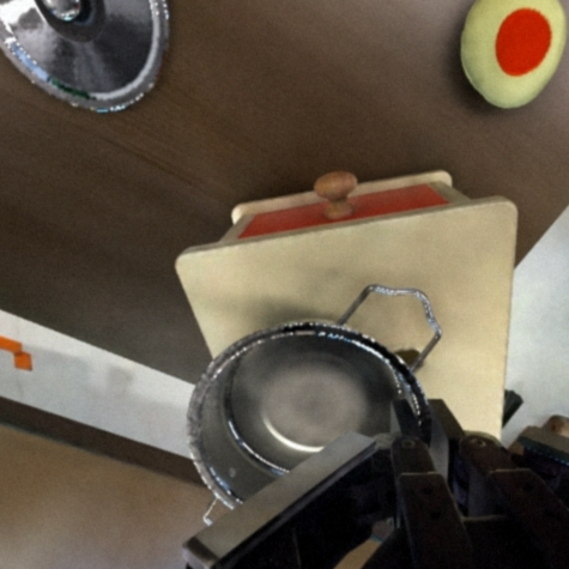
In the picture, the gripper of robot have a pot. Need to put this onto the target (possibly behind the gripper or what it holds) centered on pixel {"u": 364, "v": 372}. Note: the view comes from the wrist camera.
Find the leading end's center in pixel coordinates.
(315, 403)
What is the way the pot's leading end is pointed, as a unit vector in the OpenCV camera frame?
[-0.03, -0.32, 0.95]
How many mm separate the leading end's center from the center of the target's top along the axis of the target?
18.4 mm
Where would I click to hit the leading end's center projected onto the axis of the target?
(366, 395)
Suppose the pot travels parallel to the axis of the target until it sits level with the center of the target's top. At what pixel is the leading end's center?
(316, 379)
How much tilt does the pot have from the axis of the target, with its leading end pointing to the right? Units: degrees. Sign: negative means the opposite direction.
0
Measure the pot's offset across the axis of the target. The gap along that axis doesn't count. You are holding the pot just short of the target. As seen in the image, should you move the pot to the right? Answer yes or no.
Yes
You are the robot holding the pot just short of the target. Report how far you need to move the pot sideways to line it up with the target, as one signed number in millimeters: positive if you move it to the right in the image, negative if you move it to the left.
+24.9 mm
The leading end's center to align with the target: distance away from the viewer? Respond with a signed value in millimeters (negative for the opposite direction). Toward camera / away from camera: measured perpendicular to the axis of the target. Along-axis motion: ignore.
-4.5
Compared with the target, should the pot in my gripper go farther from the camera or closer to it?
It should go closer to the camera.
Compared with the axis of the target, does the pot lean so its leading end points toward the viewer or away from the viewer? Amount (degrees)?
12° away
